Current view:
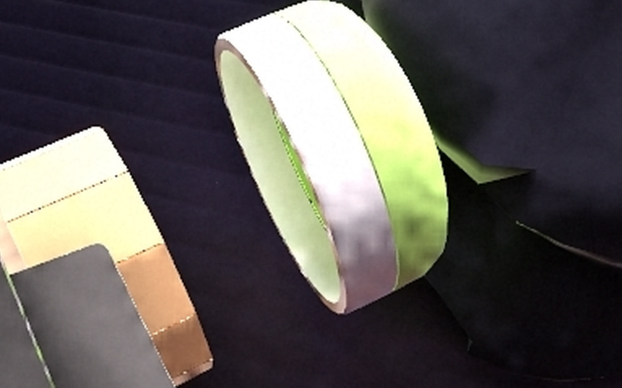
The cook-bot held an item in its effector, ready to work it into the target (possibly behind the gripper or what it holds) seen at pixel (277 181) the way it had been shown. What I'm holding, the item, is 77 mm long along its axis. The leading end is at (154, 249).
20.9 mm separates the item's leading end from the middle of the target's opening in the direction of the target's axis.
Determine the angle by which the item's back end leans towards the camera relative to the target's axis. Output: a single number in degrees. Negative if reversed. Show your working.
Leading end at (154, 249)
10 mm back along its center line: (91, 278)
If it were straight, that would be at (91, 277)
The difference has a component of 0.7 px nearer to the camera
At about 0.76 px/mm, that's 0.7 / 0.76 = 0.9 mm
Its back end leans asin(0.9 / 10) = 5° that way, so its leading end points further from the camera
=> 5

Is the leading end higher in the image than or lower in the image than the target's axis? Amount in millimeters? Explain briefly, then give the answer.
Leading end at (154, 249), target at (277, 181)
Gap along the axis ≈ 20.9 mm
Pushed straight in, it lands at (281, 192)
Its miss has a component of 11.6 px toward the bottom of the picture
Scale that way ≈ 6.62 px/mm
Offset = 11.6 / 6.62 = 1.8 mm
=> 1.8 mm lower

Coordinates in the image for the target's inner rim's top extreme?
(220, 54)

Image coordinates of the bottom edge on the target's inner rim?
(332, 303)

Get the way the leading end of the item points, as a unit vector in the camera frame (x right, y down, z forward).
[0.87, -0.42, 0.24]

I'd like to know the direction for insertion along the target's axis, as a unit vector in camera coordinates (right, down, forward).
[0.89, -0.42, 0.16]

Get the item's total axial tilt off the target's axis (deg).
5
